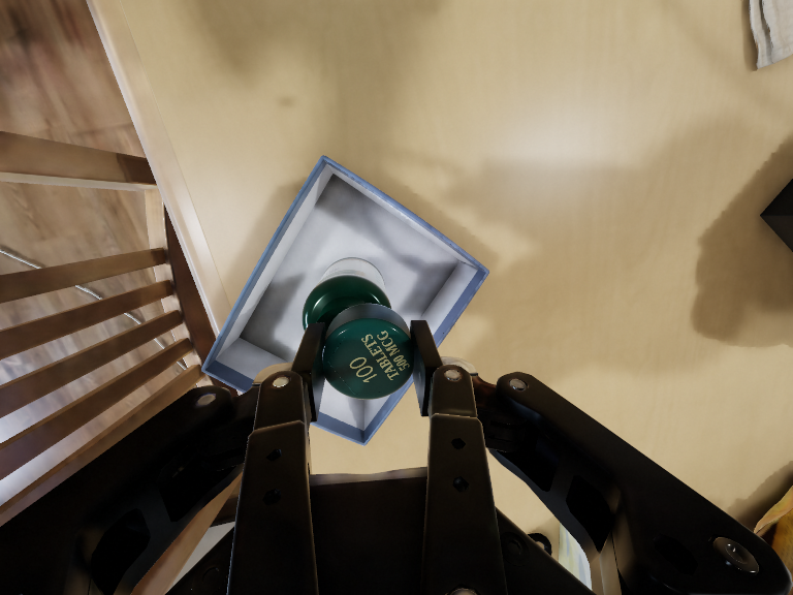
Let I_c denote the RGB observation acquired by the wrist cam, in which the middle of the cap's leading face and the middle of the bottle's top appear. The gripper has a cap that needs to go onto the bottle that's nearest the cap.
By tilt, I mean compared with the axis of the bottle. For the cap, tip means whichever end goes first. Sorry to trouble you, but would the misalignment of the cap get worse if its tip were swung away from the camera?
No
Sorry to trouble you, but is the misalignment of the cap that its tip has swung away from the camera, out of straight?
No
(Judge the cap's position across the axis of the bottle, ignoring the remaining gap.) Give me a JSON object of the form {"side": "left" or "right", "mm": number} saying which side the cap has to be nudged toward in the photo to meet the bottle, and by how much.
{"side": "left", "mm": 11.0}
